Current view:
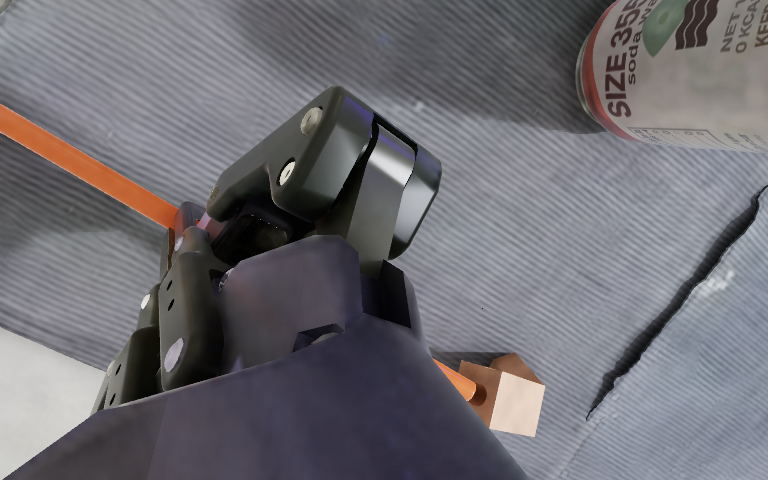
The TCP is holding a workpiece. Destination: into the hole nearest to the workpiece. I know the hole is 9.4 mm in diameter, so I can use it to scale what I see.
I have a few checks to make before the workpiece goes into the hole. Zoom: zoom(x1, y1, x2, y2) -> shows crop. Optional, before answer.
zoom(410, 350, 510, 450)
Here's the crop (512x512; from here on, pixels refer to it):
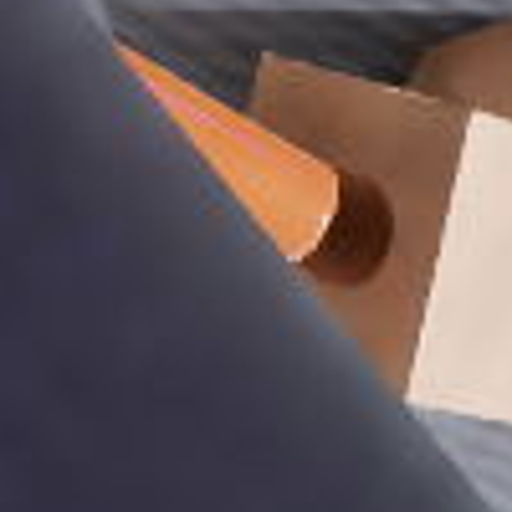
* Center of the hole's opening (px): x=342, y=228
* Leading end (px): x=307, y=213
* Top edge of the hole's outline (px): x=353, y=170
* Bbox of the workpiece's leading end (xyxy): [275, 166, 339, 261]
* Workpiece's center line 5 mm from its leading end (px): x=256, y=183
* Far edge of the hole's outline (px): x=294, y=215
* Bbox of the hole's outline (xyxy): [293, 169, 392, 289]
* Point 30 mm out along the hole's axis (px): x=121, y=170
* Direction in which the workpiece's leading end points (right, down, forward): [0.83, 0.52, 0.19]
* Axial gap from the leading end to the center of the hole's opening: 8 mm
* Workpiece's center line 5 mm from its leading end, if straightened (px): x=271, y=204
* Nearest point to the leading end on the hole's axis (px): x=286, y=213
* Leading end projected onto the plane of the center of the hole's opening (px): x=363, y=228
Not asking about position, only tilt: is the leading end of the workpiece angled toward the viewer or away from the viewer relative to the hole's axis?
Toward
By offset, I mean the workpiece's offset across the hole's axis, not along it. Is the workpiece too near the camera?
Yes
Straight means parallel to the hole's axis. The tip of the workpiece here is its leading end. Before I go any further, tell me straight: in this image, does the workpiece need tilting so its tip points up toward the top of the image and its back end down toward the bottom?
Yes
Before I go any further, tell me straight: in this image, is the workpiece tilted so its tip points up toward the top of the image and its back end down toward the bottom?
No
